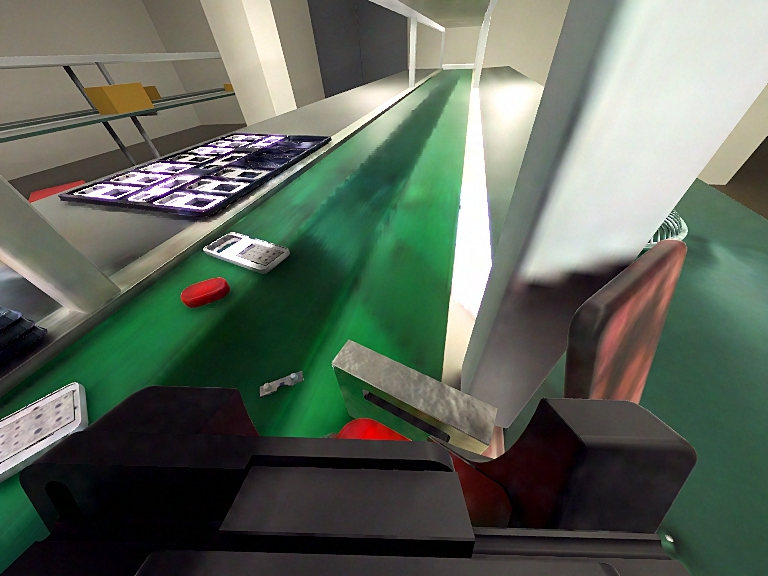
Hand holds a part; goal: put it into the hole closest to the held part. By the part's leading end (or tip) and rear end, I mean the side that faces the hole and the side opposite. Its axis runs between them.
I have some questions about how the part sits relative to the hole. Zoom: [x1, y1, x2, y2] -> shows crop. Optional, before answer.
[330, 330, 480, 480]
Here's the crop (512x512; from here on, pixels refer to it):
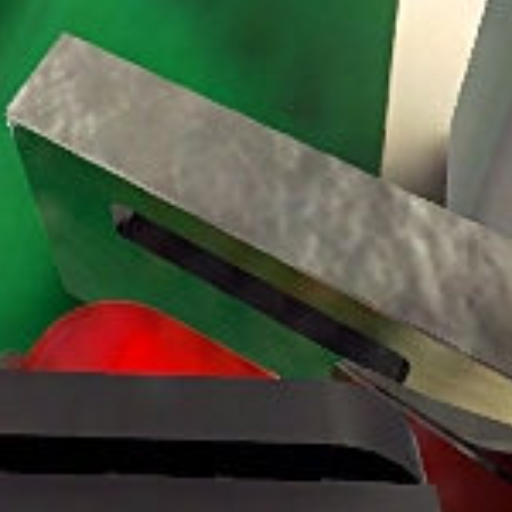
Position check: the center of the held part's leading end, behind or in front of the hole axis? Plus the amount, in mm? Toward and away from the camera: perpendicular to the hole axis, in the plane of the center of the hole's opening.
0 mm
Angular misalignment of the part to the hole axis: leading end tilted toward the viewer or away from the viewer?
away
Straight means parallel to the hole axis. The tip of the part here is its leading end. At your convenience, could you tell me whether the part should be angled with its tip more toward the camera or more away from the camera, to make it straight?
Toward
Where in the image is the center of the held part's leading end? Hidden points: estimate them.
(220, 358)
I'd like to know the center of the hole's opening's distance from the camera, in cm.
17.5 cm
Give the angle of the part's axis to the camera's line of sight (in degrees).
64.2
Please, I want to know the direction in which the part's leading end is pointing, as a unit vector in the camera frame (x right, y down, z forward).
[0.45, -0.47, 0.76]
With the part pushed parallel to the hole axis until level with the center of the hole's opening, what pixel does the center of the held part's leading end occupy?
(251, 290)
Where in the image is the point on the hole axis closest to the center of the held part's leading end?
(219, 358)
